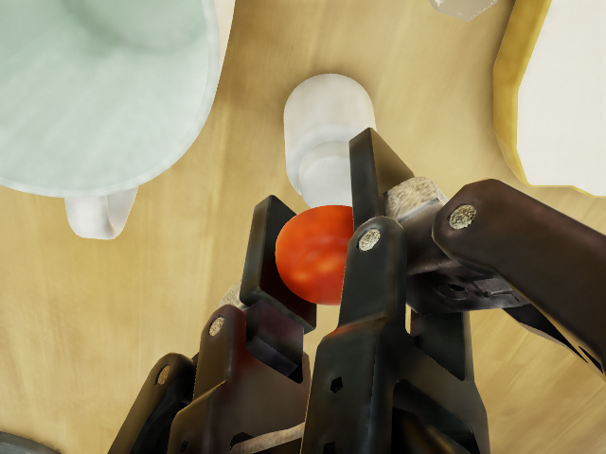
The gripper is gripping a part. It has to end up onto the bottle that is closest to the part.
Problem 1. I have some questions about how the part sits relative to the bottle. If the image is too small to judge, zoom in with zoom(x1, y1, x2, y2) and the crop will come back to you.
zoom(210, 120, 460, 370)
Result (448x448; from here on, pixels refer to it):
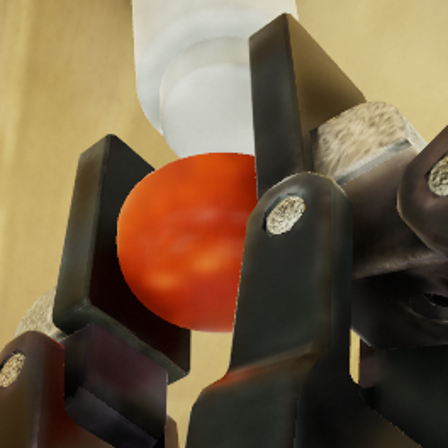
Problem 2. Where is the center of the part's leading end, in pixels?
(221, 228)
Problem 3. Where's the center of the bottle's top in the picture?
(224, 121)
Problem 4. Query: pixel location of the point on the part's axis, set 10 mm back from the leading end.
(222, 281)
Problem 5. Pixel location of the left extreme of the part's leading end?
(119, 234)
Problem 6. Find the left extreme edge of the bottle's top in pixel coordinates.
(159, 127)
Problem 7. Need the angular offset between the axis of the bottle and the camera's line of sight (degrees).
33°
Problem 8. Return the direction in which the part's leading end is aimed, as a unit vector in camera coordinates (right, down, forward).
[0.03, -0.69, 0.73]
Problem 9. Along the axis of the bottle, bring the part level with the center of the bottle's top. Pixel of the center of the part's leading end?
(212, 117)
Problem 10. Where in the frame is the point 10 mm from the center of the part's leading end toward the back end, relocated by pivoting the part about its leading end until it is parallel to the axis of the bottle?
(225, 276)
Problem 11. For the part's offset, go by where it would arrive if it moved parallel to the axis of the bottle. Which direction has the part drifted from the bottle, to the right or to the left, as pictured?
It has drifted to the left.
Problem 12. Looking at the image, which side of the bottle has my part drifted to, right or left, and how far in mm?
Left, 2 mm
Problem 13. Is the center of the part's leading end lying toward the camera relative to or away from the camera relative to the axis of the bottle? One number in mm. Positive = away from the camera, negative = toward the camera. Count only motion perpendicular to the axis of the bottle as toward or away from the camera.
-1
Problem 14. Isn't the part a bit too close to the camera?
Yes
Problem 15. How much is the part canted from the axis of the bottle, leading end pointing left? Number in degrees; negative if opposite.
-3
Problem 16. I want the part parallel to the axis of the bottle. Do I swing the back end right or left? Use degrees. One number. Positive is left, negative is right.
-3
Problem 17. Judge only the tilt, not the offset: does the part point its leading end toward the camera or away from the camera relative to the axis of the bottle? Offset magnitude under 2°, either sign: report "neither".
Toward
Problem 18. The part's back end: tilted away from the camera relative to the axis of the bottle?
Yes
